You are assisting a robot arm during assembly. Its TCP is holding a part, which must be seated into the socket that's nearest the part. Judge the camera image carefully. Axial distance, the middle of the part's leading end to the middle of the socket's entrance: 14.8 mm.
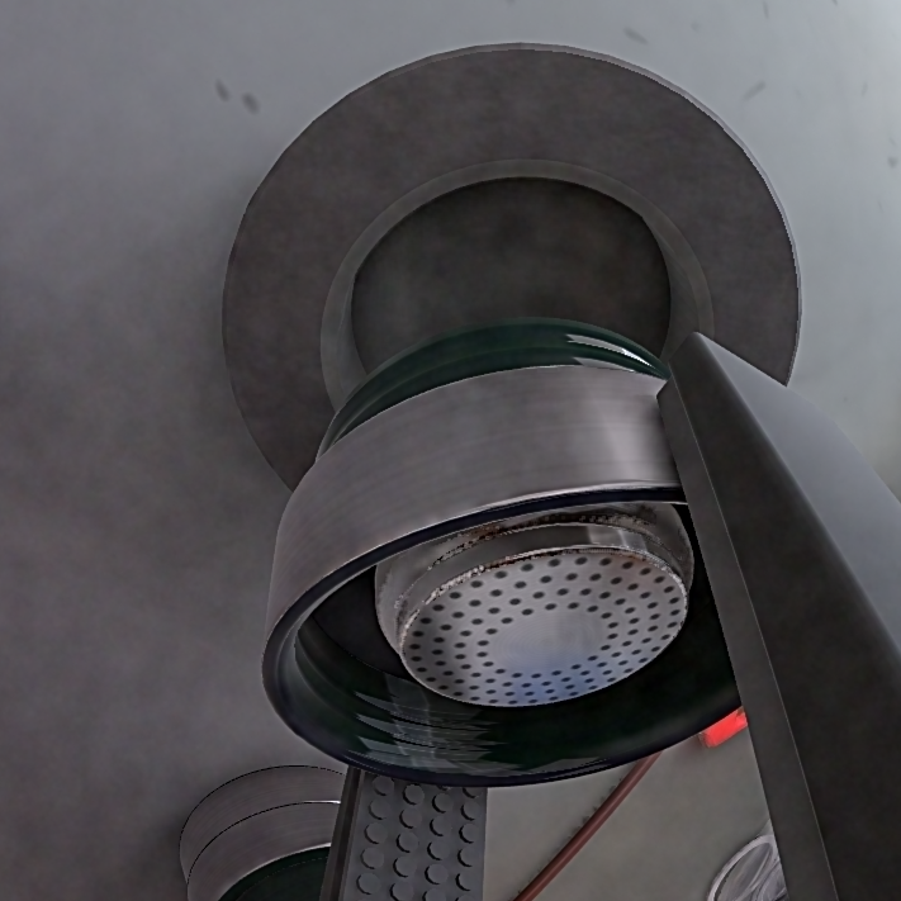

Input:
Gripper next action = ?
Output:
Swing the part's tail end 3 deg left and 8 deg towards the camera, pivoting on its leading end. Shift the part 4.5 mm right and 12.9 mm towards the camera. Then guide it straight in.
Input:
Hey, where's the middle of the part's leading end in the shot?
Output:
(512, 480)
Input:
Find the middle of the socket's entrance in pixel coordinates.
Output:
(521, 360)
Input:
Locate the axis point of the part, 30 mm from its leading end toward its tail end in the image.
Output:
(548, 642)
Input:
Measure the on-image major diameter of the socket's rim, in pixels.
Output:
364 px
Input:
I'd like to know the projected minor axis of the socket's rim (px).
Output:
326 px
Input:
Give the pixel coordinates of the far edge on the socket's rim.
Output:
(543, 503)
